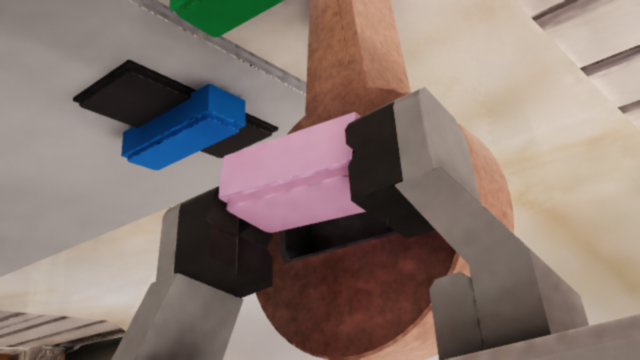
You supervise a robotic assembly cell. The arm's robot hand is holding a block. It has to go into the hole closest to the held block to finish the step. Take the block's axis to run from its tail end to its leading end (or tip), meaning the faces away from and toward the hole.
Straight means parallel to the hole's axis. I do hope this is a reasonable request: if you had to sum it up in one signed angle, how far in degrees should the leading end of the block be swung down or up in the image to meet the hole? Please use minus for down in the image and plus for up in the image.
+9.9°
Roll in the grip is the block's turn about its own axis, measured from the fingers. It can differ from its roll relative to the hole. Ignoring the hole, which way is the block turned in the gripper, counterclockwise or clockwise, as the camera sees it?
It's turned clockwise in the gripper.
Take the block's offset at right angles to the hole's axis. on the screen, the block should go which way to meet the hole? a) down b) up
a
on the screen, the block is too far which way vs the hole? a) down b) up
b
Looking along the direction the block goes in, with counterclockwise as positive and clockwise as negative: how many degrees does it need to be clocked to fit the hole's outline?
2.1°
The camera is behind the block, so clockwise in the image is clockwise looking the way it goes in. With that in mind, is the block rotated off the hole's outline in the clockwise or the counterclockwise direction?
It's rotated off in the clockwise direction.
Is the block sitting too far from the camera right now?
No
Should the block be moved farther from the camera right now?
Yes
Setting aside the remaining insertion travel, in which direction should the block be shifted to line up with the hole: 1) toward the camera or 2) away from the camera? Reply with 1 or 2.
2
